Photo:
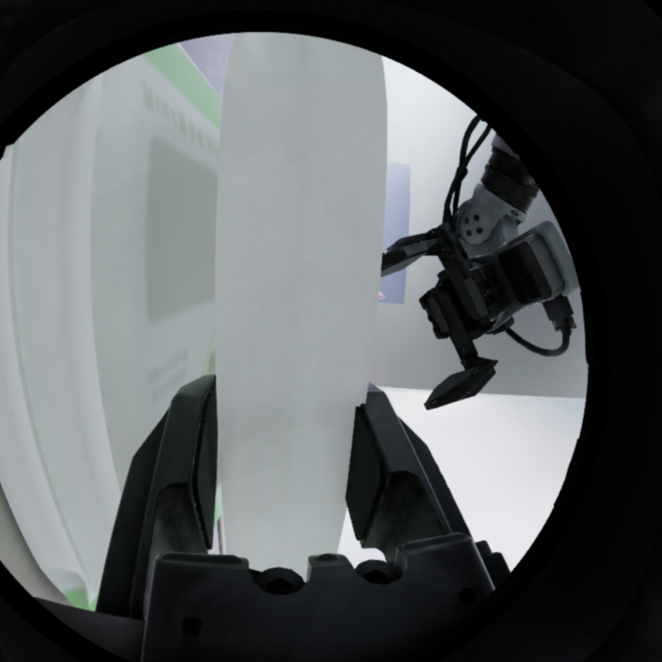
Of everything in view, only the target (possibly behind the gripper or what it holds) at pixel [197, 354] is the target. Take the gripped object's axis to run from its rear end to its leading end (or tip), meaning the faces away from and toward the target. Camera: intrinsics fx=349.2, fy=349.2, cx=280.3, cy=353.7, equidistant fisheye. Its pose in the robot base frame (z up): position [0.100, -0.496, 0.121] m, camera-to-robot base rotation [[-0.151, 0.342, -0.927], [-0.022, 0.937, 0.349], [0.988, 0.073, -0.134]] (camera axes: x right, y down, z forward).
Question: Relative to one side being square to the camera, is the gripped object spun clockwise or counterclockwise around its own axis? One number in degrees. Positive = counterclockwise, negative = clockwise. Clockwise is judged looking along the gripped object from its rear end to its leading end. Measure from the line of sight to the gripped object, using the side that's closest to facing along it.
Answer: 19
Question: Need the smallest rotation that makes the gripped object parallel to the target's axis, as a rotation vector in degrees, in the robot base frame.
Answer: [1, 13, 0]
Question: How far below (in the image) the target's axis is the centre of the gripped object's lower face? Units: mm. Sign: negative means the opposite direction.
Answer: 0.4
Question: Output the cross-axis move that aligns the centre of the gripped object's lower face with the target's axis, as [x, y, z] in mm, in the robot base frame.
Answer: [-2.7, 0.7, 0.0]
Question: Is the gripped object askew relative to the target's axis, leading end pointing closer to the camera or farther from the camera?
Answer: Closer
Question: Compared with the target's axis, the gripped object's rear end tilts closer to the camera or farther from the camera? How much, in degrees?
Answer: Farther, 13°
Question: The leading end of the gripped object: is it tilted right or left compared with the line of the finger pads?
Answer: Left
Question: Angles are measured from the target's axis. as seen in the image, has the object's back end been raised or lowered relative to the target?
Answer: it's been raised.
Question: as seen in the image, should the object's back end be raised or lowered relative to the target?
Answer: it should be lowered.
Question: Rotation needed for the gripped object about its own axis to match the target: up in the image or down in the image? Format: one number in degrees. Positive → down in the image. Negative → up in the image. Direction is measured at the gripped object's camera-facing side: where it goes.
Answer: -2
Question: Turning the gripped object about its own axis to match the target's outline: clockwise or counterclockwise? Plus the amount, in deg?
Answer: Clockwise, 2°
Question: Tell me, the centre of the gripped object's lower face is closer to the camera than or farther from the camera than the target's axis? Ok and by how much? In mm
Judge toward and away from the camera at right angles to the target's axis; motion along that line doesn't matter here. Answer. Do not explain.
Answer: Closer, 2.7 mm
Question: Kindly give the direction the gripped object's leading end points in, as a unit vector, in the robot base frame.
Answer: [0.23, -0.02, -0.97]
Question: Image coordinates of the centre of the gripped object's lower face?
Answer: (231, 358)
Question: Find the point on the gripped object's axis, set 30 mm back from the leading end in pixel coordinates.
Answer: (305, 359)
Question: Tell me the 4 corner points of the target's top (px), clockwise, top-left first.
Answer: (106, 66), (242, 173), (239, 455), (160, 617)
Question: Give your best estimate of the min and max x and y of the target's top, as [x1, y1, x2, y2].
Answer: [106, 66, 242, 617]
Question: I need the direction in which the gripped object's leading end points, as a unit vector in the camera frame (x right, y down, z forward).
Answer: [-1.00, -0.01, -0.09]
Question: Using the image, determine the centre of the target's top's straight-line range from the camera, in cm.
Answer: 15.0 cm
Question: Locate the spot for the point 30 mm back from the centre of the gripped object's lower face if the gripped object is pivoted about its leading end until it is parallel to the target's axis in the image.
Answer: (305, 364)
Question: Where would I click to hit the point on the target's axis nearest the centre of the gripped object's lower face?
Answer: (233, 357)
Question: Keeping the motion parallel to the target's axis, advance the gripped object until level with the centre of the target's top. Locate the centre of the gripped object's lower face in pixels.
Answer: (195, 355)
